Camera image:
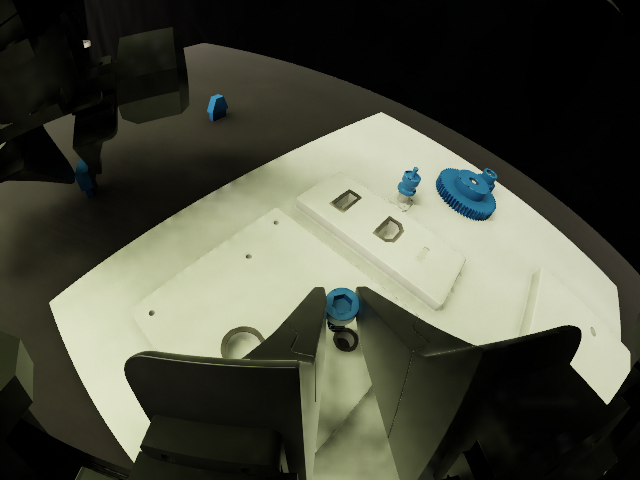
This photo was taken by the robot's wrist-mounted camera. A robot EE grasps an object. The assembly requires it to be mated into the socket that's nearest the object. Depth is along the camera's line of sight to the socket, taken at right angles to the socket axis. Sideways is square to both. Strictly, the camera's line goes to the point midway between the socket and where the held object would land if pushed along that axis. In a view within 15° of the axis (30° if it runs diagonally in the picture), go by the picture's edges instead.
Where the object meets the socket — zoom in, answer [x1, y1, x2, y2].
[280, 260, 380, 360]
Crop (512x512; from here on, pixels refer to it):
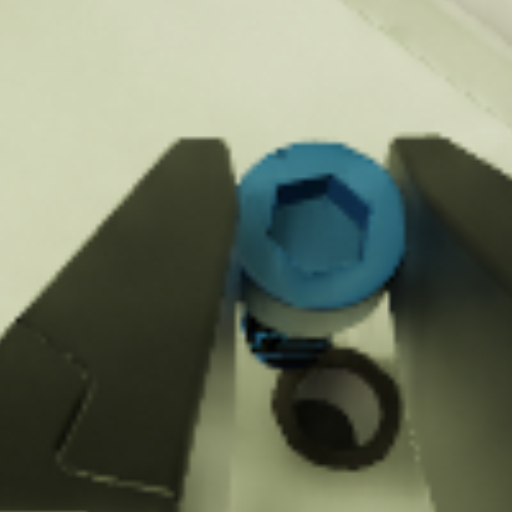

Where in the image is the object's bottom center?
[287, 325]

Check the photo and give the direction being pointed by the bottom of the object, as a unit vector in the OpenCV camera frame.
[-0.03, 0.53, 0.85]

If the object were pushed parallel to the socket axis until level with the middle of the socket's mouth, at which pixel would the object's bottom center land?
[260, 374]

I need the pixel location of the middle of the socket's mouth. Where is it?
[337, 407]

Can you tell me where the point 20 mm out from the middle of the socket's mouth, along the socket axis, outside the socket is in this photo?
[394, 328]

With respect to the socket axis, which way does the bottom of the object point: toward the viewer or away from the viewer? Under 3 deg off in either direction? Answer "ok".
Away

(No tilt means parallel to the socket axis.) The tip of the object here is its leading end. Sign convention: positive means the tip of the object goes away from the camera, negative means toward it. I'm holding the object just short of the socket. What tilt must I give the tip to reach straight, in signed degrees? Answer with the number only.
-10

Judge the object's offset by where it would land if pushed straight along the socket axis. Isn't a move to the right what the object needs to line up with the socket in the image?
Yes

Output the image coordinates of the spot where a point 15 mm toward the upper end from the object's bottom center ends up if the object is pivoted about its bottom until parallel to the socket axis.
[326, 253]

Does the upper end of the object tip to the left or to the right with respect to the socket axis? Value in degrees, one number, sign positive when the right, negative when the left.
-2

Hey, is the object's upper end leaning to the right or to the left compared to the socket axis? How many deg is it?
2 deg left
